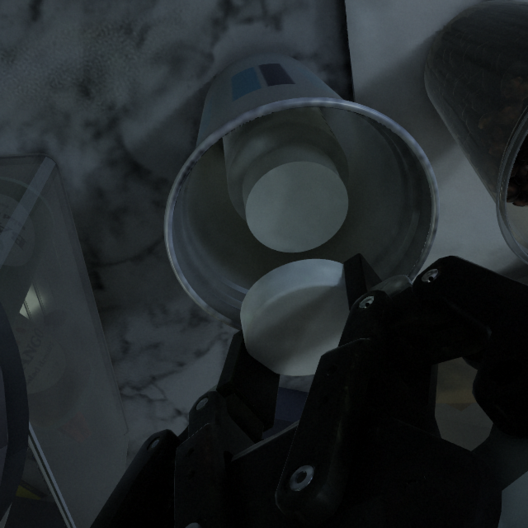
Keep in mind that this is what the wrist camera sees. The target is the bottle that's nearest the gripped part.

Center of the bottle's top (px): [297, 209]
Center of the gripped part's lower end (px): [303, 308]
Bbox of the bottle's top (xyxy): [245, 161, 348, 252]
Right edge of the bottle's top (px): [348, 195]
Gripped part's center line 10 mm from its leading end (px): [309, 327]
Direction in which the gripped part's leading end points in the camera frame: [-0.15, -0.63, 0.76]
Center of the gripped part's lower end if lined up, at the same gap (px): [312, 257]
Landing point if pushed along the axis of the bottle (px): [290, 257]
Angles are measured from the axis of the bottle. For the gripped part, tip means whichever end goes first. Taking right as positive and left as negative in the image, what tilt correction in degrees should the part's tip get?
2°
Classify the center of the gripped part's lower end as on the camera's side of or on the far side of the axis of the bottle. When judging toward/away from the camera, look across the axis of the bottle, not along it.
Far side
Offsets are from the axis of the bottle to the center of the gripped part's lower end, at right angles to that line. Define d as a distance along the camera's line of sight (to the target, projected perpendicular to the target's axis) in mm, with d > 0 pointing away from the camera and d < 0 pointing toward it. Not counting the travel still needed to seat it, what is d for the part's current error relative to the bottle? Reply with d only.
21.4
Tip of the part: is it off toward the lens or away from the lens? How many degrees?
Toward the lens, 4°
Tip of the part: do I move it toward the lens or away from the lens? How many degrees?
Away from the lens, 4°
